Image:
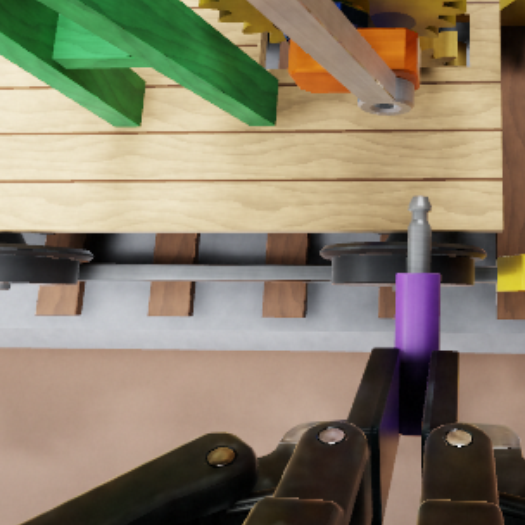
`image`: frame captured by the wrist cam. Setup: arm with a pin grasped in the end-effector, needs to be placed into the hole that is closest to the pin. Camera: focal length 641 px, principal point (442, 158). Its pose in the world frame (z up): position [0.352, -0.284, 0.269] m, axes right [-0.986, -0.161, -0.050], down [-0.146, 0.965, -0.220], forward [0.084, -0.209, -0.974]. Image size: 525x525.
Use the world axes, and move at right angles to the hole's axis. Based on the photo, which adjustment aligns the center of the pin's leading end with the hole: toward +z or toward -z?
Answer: +z

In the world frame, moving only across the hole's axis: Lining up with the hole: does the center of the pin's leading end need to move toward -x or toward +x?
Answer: +x

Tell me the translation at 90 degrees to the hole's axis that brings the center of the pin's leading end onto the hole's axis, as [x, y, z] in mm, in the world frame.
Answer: [9.0, 1.5, 3.0]

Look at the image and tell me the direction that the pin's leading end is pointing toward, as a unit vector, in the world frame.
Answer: [0.15, -0.99, 0.03]

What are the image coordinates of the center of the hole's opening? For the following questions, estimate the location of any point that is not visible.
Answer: (385, 108)

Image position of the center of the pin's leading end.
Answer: (420, 196)

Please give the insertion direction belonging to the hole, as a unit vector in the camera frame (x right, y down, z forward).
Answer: [0.00, -0.98, 0.20]

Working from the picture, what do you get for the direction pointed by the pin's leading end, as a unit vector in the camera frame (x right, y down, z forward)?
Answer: [0.01, -0.98, 0.19]

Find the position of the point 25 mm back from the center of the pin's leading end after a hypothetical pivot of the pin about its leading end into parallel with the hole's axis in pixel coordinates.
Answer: (419, 294)

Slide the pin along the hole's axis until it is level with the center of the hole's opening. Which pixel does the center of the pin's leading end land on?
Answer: (421, 110)
